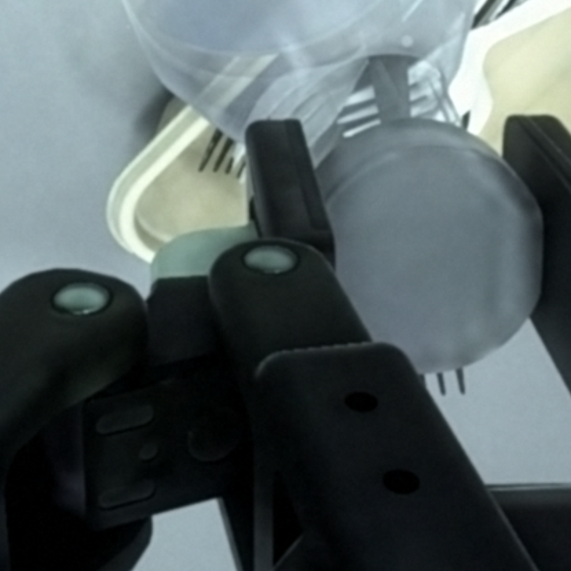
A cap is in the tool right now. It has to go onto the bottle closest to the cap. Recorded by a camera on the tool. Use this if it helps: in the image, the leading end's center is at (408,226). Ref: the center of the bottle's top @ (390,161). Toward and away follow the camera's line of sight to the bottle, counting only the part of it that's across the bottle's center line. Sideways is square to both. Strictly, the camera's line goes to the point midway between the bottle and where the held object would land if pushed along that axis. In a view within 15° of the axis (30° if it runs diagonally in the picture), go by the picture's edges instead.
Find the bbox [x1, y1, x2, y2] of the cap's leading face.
[293, 115, 522, 333]

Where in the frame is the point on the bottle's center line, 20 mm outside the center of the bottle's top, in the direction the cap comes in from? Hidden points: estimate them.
(441,266)

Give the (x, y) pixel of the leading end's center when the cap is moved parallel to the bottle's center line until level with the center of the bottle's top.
(368,142)

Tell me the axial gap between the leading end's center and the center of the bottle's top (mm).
16.3

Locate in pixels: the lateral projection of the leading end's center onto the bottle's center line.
(431,245)

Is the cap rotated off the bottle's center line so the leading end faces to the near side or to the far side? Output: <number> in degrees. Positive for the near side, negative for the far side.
-26

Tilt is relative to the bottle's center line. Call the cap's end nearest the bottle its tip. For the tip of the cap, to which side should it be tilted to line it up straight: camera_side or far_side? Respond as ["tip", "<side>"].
["tip", "camera_side"]

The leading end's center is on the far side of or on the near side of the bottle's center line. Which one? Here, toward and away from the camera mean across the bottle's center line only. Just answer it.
near side

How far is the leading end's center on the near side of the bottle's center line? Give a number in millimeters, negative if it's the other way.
5.3
